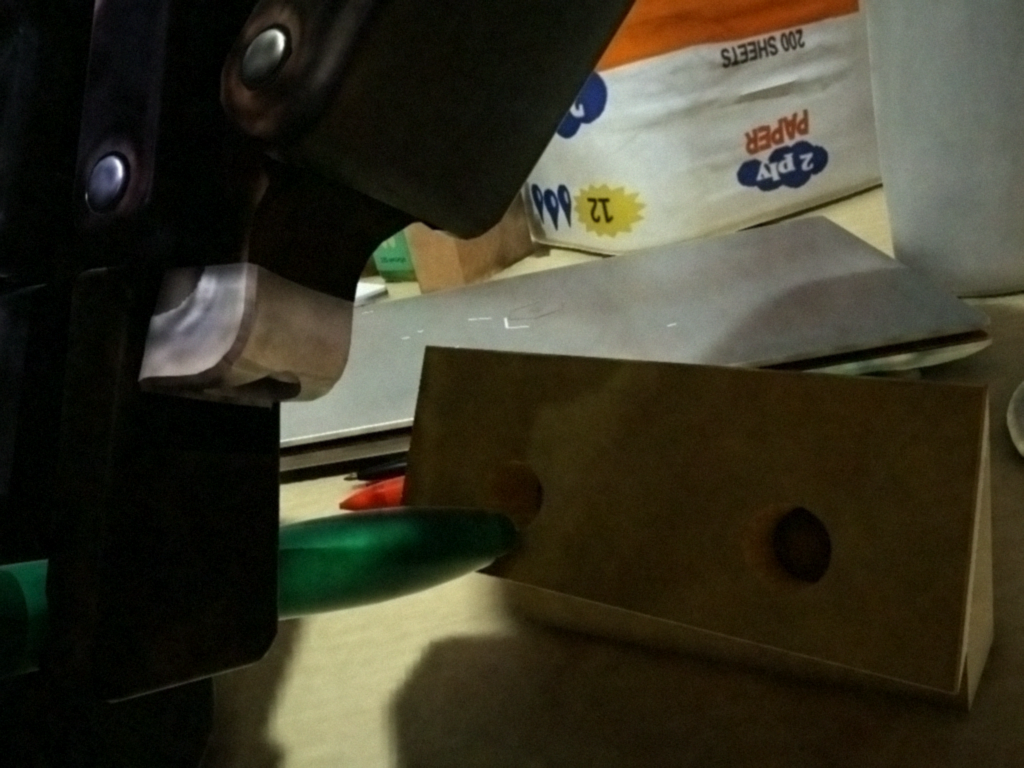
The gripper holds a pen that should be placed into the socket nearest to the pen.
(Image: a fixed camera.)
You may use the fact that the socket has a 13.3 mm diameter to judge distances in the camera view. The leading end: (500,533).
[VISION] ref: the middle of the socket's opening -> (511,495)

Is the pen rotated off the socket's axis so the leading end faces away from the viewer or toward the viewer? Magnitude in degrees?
away, 1 degree

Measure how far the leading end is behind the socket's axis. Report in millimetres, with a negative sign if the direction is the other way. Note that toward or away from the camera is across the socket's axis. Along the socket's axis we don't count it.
-0.2

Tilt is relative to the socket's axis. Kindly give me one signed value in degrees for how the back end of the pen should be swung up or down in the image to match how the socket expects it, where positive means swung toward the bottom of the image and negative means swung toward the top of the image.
-5°

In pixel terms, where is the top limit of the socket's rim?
(512,460)

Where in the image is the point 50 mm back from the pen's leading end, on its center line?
(302,568)

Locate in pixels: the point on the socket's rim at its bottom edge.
(510,531)

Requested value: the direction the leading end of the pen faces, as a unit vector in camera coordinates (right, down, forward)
[0.50, 0.07, 0.86]

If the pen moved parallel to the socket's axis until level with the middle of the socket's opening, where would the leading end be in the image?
(511,533)

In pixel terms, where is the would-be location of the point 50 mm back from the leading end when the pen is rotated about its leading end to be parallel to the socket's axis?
(297,537)

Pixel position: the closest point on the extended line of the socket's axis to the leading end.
(500,495)

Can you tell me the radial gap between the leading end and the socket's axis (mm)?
7.0 mm

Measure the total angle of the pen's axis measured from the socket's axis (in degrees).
5 degrees
